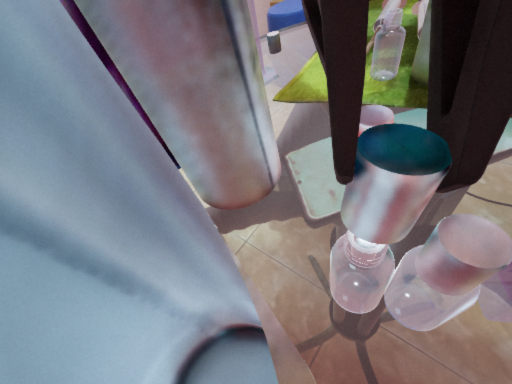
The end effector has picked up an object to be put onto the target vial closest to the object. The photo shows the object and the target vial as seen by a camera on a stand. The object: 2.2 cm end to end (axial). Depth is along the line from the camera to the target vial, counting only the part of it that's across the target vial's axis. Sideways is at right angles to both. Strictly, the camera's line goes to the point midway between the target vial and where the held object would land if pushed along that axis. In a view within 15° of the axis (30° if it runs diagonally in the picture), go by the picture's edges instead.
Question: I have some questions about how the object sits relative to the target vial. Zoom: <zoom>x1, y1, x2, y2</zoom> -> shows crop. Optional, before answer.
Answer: <zoom>262, 130, 512, 380</zoom>
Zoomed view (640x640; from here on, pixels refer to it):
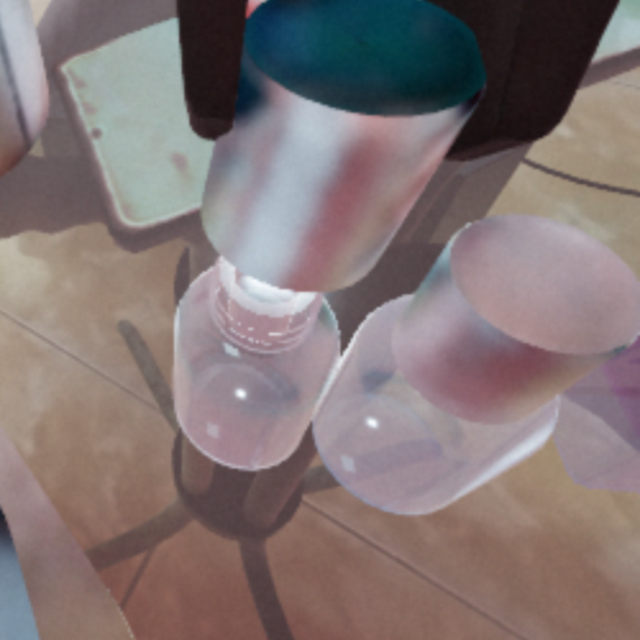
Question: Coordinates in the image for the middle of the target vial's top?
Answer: [268, 274]
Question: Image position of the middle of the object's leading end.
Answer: [287, 220]
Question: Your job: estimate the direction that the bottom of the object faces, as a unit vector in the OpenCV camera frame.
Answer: [0.10, 0.68, 0.72]
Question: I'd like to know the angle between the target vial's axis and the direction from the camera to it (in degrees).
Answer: 30.5 degrees
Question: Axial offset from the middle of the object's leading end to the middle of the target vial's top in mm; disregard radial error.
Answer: 22.1 mm
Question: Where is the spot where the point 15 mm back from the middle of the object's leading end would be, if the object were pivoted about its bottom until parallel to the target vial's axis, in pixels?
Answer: [313, 117]
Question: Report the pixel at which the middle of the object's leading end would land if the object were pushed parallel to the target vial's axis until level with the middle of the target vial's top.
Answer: [262, 318]
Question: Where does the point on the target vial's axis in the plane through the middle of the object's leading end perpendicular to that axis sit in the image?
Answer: [292, 170]
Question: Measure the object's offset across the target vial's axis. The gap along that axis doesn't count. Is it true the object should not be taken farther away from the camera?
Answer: No
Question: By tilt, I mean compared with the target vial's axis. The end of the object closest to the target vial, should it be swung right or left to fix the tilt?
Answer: It should be swung right.
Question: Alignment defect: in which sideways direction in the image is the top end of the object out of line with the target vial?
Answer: Right
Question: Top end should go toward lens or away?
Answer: toward
